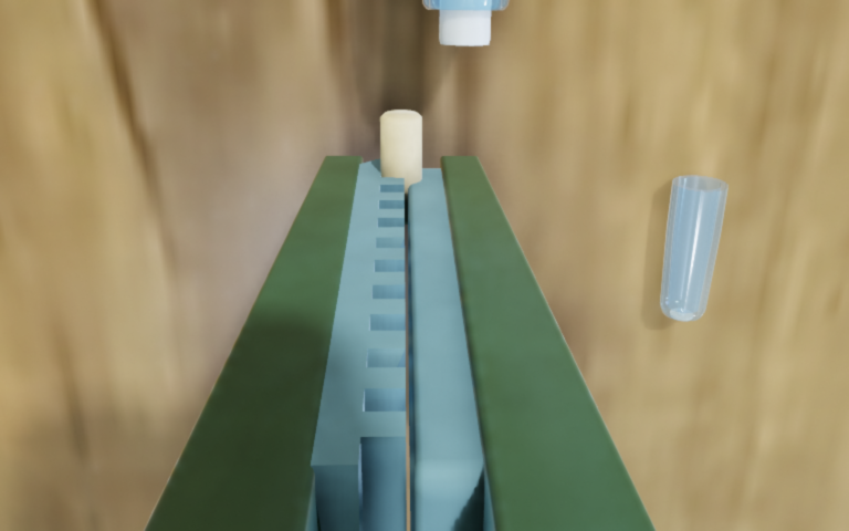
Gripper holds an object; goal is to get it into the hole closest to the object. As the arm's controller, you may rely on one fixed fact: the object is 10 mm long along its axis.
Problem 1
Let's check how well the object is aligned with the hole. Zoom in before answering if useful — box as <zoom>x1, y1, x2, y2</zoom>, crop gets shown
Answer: <zoom>290, 0, 540, 250</zoom>
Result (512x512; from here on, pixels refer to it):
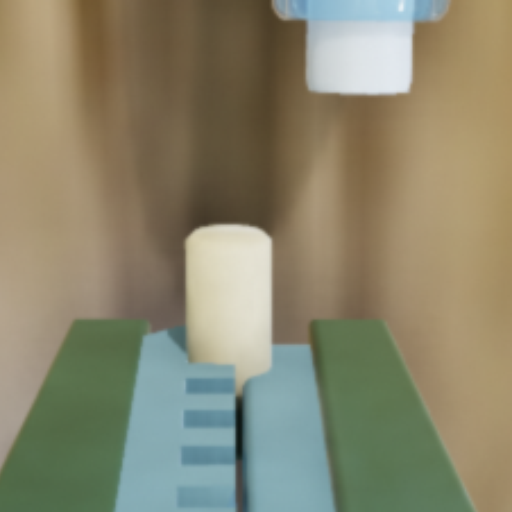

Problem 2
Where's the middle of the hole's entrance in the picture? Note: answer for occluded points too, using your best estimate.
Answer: (358, 90)

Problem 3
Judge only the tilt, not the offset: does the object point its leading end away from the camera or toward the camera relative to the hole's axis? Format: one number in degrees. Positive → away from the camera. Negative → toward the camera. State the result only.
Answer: -6

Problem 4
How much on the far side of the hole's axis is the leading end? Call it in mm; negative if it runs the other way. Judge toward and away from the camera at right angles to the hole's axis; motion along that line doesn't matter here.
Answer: -1.7

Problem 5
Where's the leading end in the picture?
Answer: (228, 233)

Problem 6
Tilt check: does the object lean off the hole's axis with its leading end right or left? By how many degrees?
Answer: 0 deg

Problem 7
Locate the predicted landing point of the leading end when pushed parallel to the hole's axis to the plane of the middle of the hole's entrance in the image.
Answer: (227, 92)

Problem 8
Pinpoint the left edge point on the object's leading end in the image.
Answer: (185, 233)

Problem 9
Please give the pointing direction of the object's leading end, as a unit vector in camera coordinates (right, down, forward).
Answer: [0.00, -0.91, -0.41]

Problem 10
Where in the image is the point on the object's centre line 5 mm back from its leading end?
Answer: (229, 349)

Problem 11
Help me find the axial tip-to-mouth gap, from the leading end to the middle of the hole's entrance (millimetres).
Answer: 5.7 mm
